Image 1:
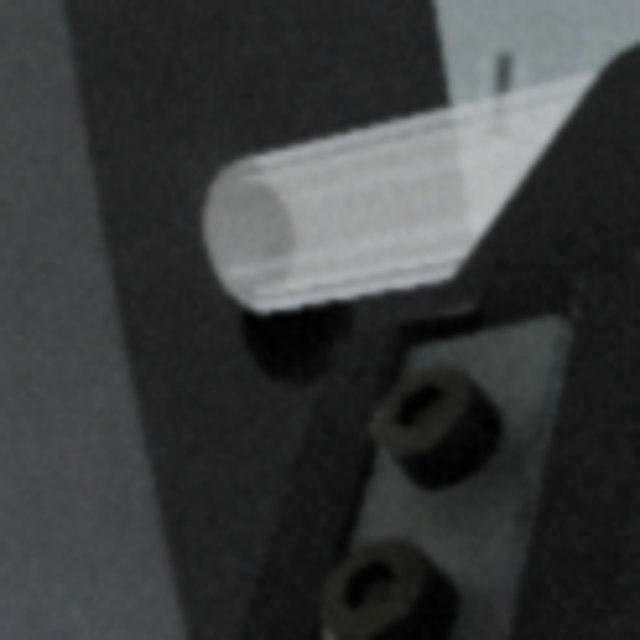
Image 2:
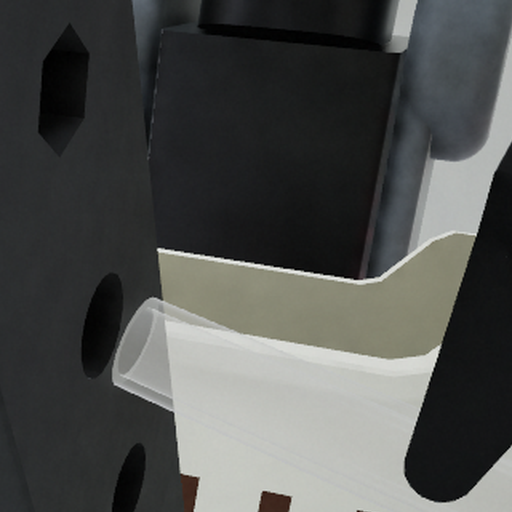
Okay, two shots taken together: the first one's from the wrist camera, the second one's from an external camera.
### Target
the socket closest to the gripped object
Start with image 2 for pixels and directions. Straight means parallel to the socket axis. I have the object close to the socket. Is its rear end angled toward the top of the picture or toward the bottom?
Bottom

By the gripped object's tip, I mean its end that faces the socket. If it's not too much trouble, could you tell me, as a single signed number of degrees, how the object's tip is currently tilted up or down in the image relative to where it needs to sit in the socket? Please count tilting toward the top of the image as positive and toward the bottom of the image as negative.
+11.1°

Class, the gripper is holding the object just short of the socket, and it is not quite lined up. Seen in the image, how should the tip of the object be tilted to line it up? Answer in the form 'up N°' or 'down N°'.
down 11.1°

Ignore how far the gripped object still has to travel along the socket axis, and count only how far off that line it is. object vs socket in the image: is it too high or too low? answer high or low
low

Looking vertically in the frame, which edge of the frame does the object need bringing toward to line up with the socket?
The top edge

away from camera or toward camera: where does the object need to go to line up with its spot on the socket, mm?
toward camera, 9.4 mm
